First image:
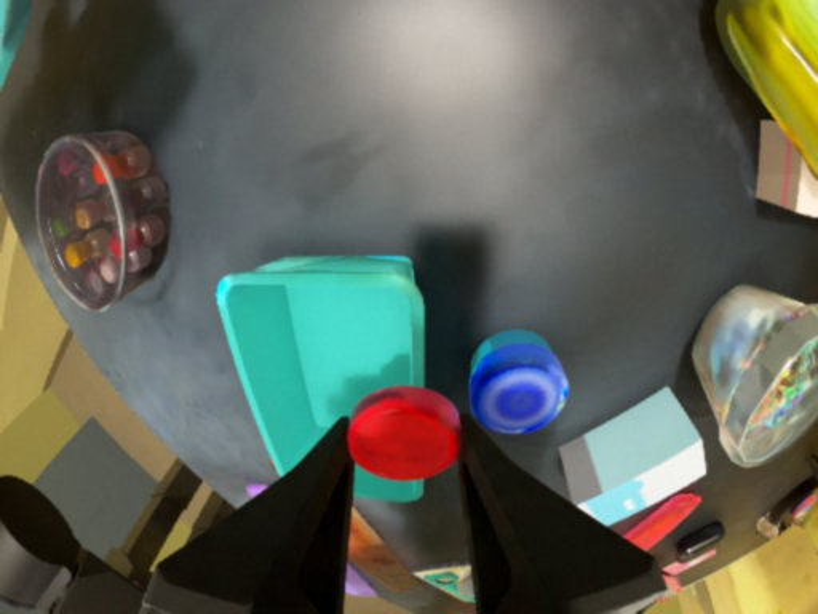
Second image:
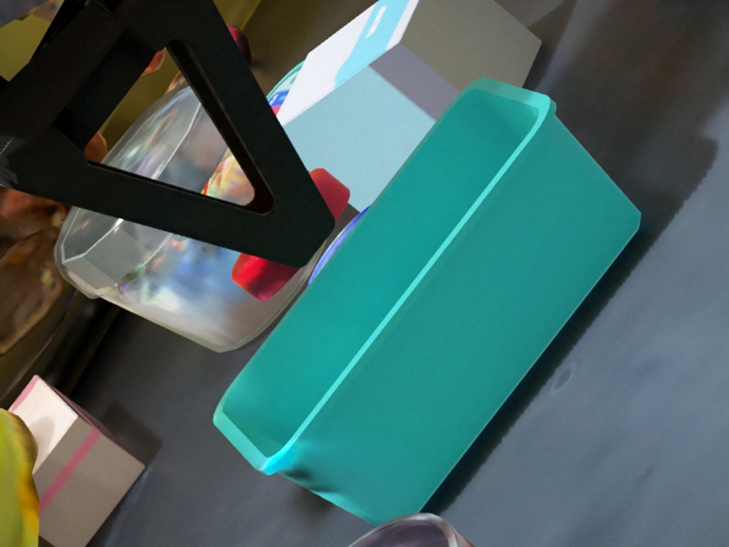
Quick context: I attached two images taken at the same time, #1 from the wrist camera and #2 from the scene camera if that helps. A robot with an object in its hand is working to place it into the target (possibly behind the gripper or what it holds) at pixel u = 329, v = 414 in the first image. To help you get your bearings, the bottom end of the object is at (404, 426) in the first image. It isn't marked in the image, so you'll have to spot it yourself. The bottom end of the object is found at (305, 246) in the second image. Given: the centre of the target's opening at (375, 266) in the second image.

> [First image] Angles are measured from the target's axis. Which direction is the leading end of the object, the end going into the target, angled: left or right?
left
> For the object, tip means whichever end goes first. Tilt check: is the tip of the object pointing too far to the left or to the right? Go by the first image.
left
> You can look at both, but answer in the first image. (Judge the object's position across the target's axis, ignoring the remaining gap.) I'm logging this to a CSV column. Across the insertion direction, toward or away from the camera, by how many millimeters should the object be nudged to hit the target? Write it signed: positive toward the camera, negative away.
-14.1
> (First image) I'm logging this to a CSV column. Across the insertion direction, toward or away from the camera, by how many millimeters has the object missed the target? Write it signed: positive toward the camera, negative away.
14.1
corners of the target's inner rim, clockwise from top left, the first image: (221, 283), (410, 285), (415, 498), (287, 481)
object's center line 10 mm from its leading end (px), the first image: (404, 450)
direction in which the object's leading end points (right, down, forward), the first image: [-0.02, -0.46, 0.89]
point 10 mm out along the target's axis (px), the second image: (343, 240)
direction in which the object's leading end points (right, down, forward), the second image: [0.76, 0.62, 0.17]
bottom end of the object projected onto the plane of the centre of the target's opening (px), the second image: (331, 267)
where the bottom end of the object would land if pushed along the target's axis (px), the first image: (407, 408)
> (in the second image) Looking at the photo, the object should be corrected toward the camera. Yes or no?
Yes
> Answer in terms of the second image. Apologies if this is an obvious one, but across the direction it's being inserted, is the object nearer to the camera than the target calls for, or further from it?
further
